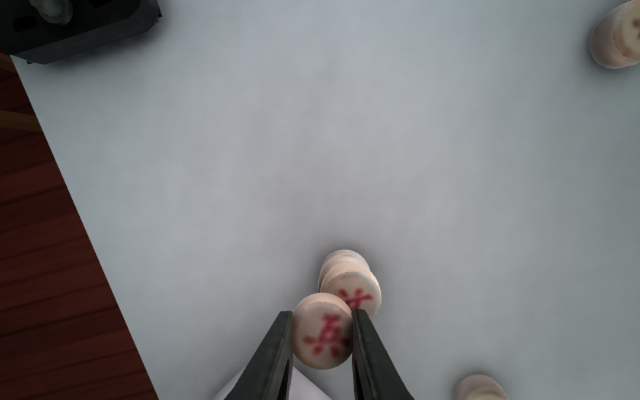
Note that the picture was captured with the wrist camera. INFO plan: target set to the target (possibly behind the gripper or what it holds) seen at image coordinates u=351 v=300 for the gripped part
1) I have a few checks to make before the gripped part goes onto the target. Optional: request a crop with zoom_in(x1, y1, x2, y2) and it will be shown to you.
zoom_in(240, 190, 450, 400)
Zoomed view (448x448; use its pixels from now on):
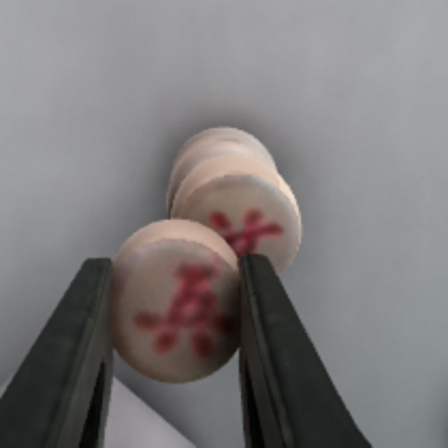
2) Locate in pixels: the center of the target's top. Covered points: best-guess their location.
(237, 235)
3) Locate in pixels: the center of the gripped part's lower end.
(176, 283)
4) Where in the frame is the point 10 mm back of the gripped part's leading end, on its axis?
(175, 312)
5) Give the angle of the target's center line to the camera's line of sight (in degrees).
32 degrees
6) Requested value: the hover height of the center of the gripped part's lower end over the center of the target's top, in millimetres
3.5 mm
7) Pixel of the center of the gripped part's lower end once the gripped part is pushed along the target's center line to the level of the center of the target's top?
(176, 272)
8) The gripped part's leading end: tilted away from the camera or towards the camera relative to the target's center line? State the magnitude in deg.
Away, 10 degrees
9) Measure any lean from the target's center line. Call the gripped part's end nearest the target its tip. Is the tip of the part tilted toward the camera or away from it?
away
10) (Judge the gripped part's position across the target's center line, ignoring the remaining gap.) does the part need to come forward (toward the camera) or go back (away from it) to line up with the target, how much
forward, 7.0 mm
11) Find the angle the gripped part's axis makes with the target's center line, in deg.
10 degrees
